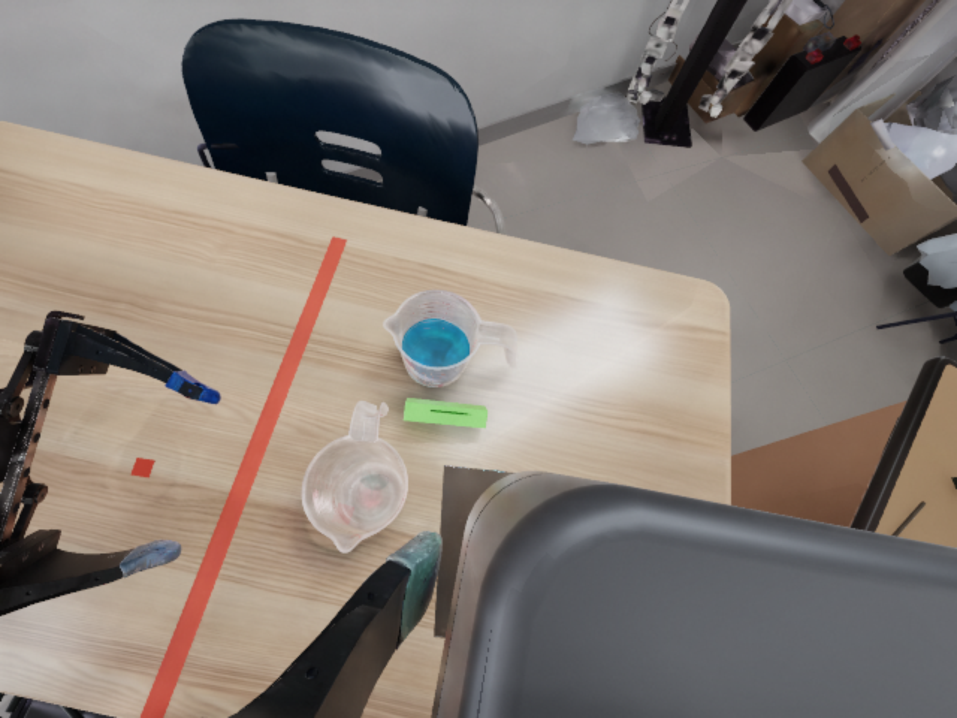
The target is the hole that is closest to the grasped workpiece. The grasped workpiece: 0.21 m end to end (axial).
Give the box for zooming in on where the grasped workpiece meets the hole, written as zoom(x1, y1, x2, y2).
zoom(380, 370, 540, 530)
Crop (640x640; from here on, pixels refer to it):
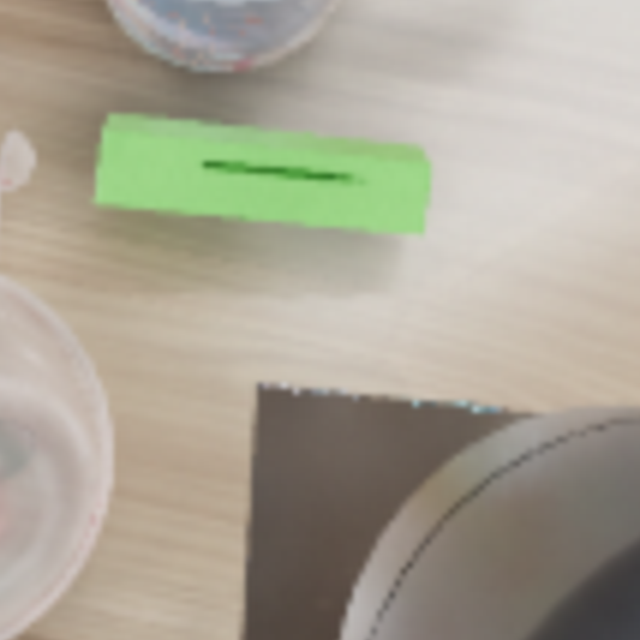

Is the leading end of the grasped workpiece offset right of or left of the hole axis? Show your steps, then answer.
Leading end at (399, 398), hole at (284, 172)
Gap along the axis ≈ 210.6 mm
Pushed straight in, it lands at (314, 157)
Its miss has a component of 30.0 px right
Scale that way ≈ 3.68 px/mm
Offset = 30.0 / 3.68 = 8.2 mm
So: Right

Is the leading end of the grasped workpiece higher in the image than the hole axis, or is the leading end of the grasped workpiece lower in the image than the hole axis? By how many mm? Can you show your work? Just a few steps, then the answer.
Leading end at (399, 398), hole at (284, 172)
Gap along the axis ≈ 210.6 mm
Pushed straight in, it lands at (314, 157)
Its miss has a component of 14.7 px up in the image
Scale that way ≈ 3.65 px/mm
Offset = 14.7 / 3.65 = 4.0 mm
So: Higher, 4.0 mm
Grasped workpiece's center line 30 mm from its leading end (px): (419, 465)
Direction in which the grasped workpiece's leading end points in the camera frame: [-0.09, -0.05, 0.99]
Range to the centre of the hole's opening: 47.9 cm
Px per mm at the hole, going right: 3.7
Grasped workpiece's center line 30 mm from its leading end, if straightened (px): (423, 467)
